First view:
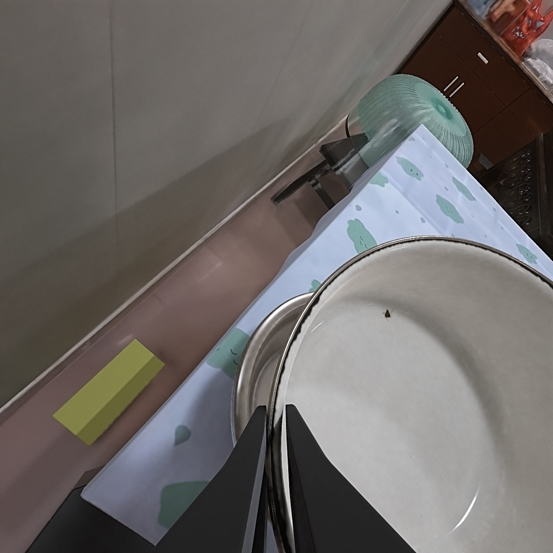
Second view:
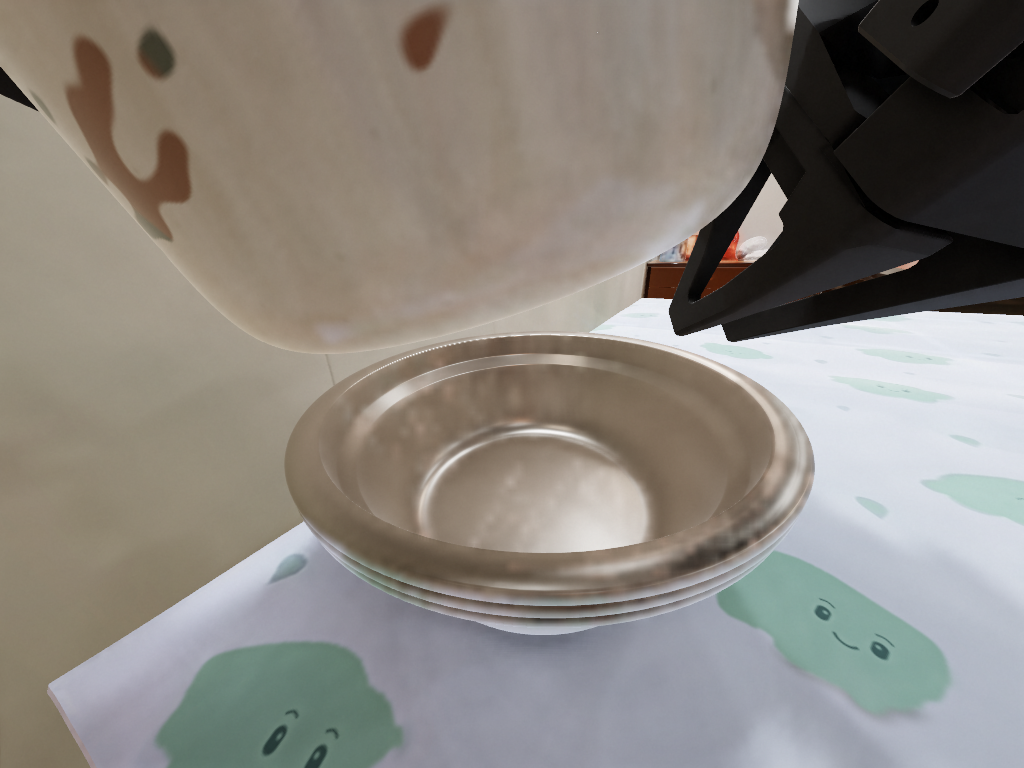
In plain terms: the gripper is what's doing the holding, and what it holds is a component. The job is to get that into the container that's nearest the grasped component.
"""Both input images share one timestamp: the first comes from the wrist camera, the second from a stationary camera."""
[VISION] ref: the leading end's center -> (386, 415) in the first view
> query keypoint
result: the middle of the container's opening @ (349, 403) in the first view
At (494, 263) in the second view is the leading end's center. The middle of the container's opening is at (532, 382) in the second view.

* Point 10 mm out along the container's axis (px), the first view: (358, 402)
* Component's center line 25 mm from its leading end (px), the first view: (412, 421)
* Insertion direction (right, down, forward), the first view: [-0.43, 0.39, 0.81]
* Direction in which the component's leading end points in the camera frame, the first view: [-0.18, 0.33, 0.93]
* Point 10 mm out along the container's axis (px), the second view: (531, 360)
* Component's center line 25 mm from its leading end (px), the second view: (469, 181)
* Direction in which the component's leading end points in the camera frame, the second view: [0.29, 0.82, 0.49]
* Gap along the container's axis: 49 mm
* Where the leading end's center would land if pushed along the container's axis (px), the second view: (502, 392)
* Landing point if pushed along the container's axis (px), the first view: (335, 414)
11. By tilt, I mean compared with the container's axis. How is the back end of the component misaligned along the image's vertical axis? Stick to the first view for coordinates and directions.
Tilted down
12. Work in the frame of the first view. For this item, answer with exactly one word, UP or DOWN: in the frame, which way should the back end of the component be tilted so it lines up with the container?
UP
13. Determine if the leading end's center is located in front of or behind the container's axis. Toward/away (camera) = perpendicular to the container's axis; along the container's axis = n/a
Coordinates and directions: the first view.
In front
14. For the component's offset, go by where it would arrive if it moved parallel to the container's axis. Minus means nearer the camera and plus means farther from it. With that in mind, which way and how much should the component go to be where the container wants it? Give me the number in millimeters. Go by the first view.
+14 mm
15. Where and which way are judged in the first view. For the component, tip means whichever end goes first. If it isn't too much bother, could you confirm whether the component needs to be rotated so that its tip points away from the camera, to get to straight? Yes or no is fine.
No
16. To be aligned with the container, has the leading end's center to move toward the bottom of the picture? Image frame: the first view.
No
